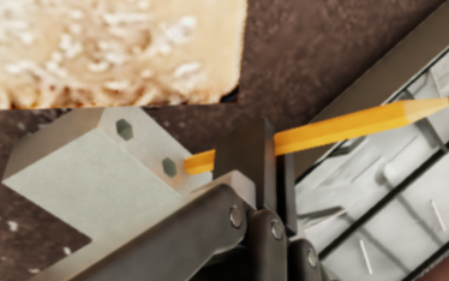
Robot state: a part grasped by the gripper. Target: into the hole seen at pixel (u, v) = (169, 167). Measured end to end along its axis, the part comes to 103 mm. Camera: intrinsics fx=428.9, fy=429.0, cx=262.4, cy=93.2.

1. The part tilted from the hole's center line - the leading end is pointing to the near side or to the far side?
Far side
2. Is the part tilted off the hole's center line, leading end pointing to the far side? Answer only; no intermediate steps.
Yes
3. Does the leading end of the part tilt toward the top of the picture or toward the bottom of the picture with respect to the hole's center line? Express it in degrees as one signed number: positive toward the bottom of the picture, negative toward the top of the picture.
-9
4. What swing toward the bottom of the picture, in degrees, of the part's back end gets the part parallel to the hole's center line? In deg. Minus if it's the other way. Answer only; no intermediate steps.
-9
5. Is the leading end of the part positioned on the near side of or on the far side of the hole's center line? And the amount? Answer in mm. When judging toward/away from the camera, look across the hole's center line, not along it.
Far side, 10 mm
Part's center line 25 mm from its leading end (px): [239, 153]
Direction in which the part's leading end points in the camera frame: [-0.81, 0.27, 0.52]
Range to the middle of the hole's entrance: 17.0 cm
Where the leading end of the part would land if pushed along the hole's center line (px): [186, 167]
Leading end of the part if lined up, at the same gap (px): [173, 165]
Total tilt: 14 degrees
